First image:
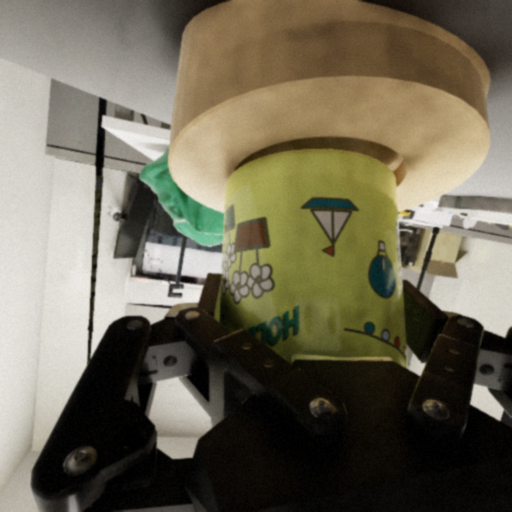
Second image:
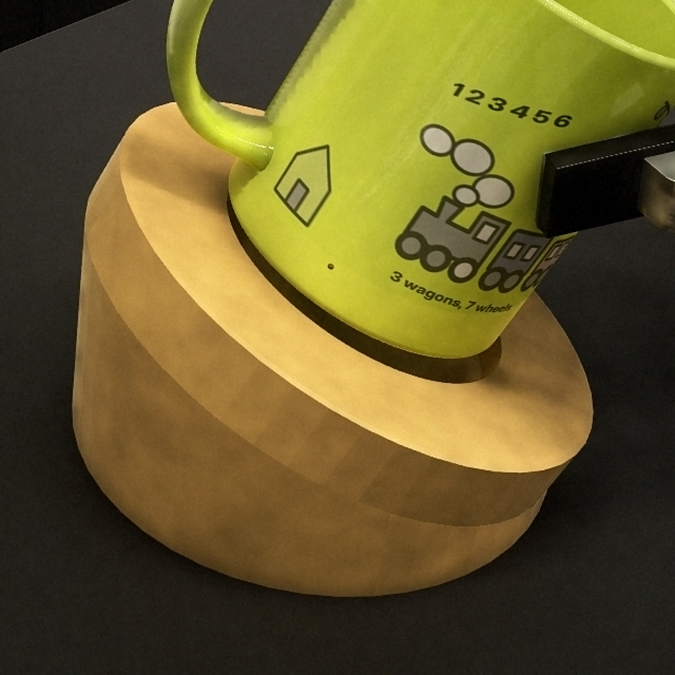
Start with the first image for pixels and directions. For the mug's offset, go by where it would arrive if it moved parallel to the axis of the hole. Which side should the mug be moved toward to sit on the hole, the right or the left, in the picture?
right
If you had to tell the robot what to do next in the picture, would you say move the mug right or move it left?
I'd say move it right.
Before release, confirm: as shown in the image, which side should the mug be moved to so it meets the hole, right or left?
Right
